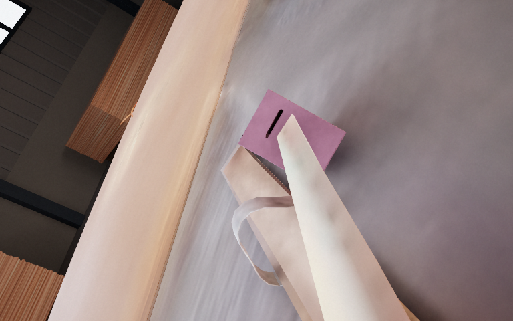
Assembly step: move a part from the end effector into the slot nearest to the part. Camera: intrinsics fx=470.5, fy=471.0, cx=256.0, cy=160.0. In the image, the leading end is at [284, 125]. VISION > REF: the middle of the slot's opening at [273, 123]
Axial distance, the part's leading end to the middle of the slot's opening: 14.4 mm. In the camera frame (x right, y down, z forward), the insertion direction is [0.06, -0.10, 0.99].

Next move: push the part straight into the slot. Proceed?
Not yet. Tilt the part's tail end 7.3° left and 18.1° up in the image, pivoting on its leading end. Move the part 5 mm left and 1 mm up in the image. Then push it straight in.
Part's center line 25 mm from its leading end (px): [293, 148]
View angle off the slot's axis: 1.6°
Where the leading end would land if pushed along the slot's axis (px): [284, 124]
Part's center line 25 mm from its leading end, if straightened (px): [285, 127]
